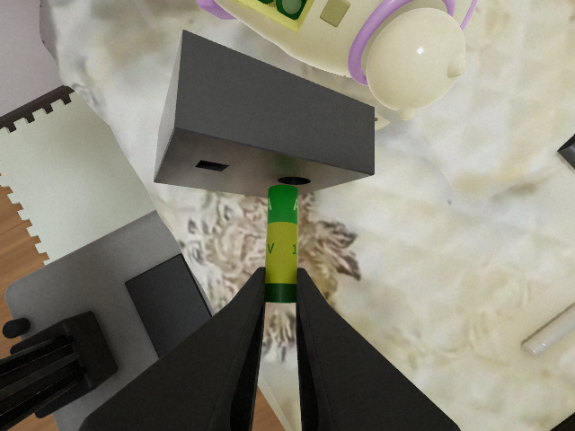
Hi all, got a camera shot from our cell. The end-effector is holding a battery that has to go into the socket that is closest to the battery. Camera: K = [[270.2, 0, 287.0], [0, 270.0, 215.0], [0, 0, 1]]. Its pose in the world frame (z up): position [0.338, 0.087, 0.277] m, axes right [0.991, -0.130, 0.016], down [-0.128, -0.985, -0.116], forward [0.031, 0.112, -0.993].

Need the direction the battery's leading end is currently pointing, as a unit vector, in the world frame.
[0.15, 0.97, -0.19]

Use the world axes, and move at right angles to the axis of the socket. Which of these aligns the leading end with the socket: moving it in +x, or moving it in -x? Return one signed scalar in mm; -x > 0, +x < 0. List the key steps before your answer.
Move right ≈ 4.8 mm, along [0.99, -0.17, 0.01]
Move away from the camera ≈ 2.2 mm, along [0.01, 0.00, -1.00]
x: 4.8 × 0.99 + 2.2 × 0.01 = 4.8 mm
So: -4.8

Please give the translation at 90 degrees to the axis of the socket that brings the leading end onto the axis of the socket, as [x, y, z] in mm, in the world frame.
[4.7, -0.8, -2.1]

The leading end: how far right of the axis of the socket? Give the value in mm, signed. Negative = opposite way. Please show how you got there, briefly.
Leading end at (283, 187), socket at (294, 181)
Gap along the axis ≈ 4.0 mm
Pushed straight in, it lands at (283, 179)
Its miss has a component of 10.2 px left
Scale that way ≈ 2.14 px/mm
Offset = 10.2 / 2.14 = 4.8 mm
So: -4.8

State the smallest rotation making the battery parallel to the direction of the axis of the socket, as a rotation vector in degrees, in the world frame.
[11, -2, -1]

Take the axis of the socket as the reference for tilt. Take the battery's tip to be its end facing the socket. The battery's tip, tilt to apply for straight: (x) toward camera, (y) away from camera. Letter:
x

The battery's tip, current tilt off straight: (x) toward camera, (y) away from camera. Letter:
y

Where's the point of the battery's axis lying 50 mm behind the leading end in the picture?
(280, 301)

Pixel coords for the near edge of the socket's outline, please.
(294, 176)

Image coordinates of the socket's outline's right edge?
(310, 181)

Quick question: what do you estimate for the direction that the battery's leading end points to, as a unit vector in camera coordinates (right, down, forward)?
[0.02, -0.95, 0.30]

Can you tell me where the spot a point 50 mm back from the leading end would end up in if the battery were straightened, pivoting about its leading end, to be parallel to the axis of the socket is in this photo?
(278, 299)

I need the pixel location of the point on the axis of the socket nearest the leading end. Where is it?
(293, 189)
